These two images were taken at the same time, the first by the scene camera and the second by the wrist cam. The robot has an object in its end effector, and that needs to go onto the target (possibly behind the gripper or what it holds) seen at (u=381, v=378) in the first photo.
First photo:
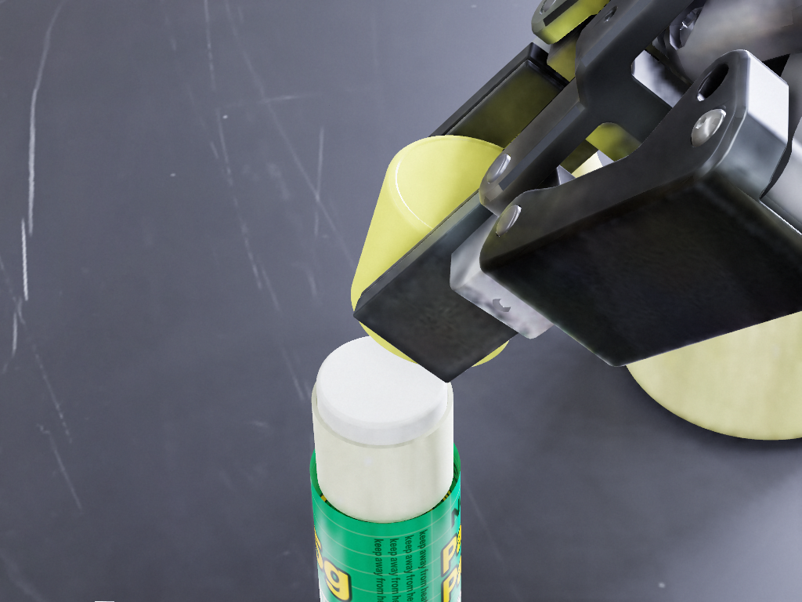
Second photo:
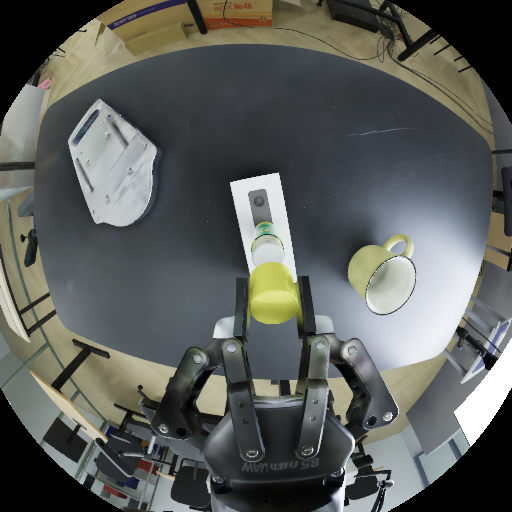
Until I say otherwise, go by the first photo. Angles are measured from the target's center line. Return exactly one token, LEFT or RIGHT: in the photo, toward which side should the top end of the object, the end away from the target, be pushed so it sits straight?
LEFT

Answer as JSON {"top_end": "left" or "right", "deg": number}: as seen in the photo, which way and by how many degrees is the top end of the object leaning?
{"top_end": "right", "deg": 14.3}

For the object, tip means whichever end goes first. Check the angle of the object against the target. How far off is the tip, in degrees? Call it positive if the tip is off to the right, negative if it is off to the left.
-14.3°

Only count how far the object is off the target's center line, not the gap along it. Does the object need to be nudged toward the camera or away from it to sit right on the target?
Away from it

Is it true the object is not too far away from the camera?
Yes

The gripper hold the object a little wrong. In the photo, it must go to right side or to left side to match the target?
Left side

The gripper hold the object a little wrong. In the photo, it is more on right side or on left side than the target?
Right side

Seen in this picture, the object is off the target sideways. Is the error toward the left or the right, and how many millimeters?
Toward the right, 9.8 mm

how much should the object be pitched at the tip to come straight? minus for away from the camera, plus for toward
+2.0°

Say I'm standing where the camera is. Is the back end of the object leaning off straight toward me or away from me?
Toward
